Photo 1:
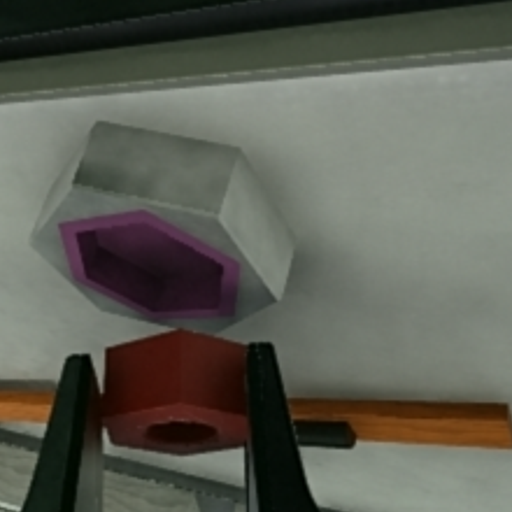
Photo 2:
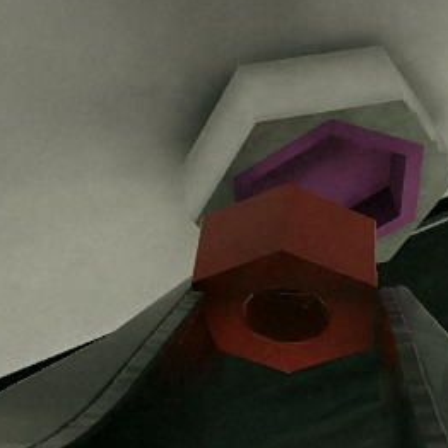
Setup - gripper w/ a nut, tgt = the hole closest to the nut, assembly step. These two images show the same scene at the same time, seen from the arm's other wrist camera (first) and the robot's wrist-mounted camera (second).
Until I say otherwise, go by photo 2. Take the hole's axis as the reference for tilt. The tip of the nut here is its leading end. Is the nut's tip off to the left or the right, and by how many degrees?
The right, 15°

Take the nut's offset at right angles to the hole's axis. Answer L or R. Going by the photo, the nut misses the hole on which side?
L

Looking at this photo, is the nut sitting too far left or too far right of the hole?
It's sitting too far left.

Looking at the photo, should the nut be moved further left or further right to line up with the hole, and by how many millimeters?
Further right, 9.3 mm

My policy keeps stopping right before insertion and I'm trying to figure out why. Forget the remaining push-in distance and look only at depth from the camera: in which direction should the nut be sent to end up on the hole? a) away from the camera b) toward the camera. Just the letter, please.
a

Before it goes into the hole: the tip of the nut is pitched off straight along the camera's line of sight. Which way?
Away from the lens

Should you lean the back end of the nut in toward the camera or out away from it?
away

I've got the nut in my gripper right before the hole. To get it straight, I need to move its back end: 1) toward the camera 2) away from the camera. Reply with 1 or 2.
2
